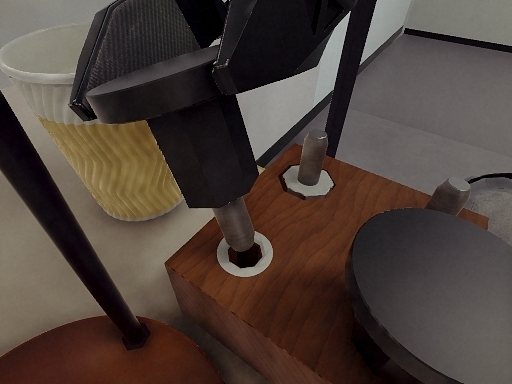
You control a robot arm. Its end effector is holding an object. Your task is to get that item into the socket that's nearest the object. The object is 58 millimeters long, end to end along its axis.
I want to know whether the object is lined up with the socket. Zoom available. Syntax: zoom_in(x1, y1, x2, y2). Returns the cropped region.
zoom_in(160, 140, 320, 300)
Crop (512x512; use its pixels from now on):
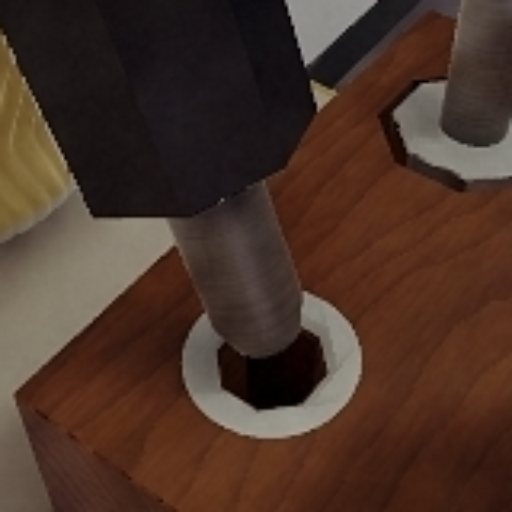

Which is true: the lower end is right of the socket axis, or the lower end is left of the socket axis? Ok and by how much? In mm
0.5 mm left

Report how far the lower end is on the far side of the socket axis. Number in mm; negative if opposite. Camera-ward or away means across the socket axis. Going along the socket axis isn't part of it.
-1.8

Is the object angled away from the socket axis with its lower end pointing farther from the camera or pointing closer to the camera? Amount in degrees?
11° closer

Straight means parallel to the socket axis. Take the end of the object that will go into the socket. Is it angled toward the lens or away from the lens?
Toward the lens

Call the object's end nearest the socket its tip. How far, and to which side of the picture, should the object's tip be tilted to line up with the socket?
16° to the left

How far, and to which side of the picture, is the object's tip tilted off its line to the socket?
16° to the right
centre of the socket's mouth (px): [271, 356]
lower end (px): [267, 333]
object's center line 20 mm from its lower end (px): [207, 180]
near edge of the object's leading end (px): [265, 361]
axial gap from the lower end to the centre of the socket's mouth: 6.8 mm
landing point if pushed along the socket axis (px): [267, 370]
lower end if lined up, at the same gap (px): [271, 319]
